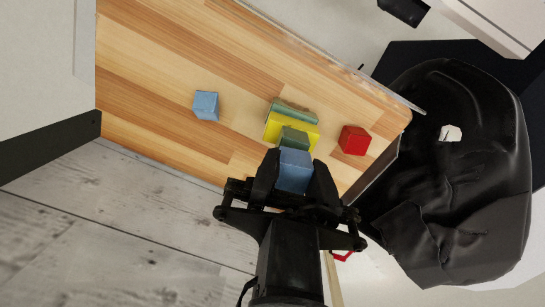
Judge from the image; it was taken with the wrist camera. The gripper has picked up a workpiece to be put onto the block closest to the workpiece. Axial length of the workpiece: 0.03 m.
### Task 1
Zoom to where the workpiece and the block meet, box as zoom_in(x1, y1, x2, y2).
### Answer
zoom_in(230, 110, 330, 210)
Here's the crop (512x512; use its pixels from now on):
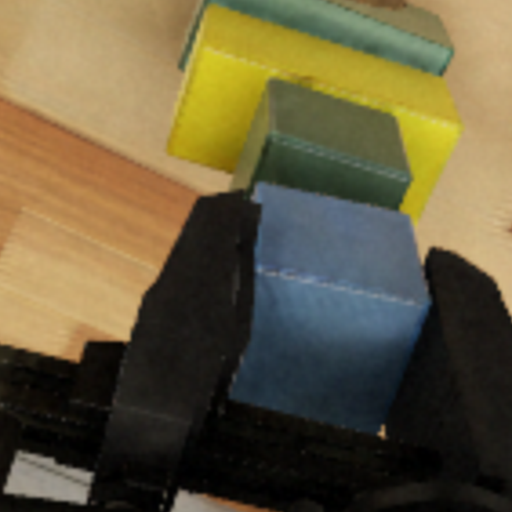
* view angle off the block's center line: 29°
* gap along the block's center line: 8 mm
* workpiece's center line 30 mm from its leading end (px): (319, 356)

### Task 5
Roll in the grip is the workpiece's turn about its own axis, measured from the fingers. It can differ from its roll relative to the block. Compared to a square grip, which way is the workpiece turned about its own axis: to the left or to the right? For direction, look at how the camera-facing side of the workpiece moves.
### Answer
left
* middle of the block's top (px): (315, 219)

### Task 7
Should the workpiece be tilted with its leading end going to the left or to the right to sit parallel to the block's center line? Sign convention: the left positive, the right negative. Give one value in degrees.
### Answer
0

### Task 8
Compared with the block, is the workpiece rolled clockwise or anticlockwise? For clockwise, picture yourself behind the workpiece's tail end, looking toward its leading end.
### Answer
anticlockwise

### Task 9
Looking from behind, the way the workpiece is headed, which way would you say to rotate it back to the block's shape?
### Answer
Clockwise.
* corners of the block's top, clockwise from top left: (268, 131), (416, 177), (359, 300), (220, 260)
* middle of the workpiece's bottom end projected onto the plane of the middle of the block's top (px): (312, 238)

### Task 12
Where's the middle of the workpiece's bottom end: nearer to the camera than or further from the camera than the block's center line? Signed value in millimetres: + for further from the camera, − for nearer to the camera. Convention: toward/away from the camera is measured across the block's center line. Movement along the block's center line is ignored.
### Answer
4

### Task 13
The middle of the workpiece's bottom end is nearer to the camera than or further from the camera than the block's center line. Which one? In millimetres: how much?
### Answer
further, 4 mm
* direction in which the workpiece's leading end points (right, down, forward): [0.06, -0.48, 0.88]

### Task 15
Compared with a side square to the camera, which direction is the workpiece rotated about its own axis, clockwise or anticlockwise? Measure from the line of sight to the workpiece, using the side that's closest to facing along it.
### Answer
clockwise
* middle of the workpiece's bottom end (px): (314, 261)
